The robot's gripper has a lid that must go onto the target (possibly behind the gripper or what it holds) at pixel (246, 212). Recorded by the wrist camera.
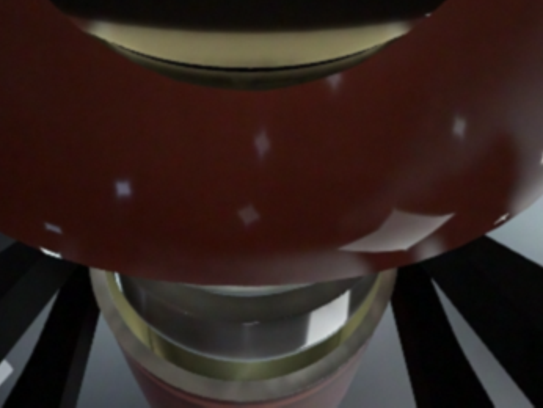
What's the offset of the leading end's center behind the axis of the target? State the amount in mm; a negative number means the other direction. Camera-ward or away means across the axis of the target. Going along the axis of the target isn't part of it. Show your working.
Leading end at (244, 211), target at (246, 212)
Gap along the axis ≈ 8.5 mm
Pushed straight on, it lands at (244, 185)
Its miss has a component of 26.8 px away from the viewer
Scale that way ≈ 4.27 px/mm
Offset = 26.8 / 4.27 = 6.3 mm
Answer: 6.3
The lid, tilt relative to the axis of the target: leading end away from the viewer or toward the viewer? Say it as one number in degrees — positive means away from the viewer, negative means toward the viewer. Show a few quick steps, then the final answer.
Leading end at (244, 211)
10 mm back along its center line: (244, 237)
If it were straight, that would be at (243, 240)
The difference has a component of 3.1 px away from the viewer
At about 4.07 px/mm, that's 3.1 / 4.07 = 0.8 mm
Its rear end leans asin(0.8 / 10) = 5° that way, so its leading end points toward the viewer
Answer: -5
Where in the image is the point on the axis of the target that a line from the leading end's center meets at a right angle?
(245, 239)
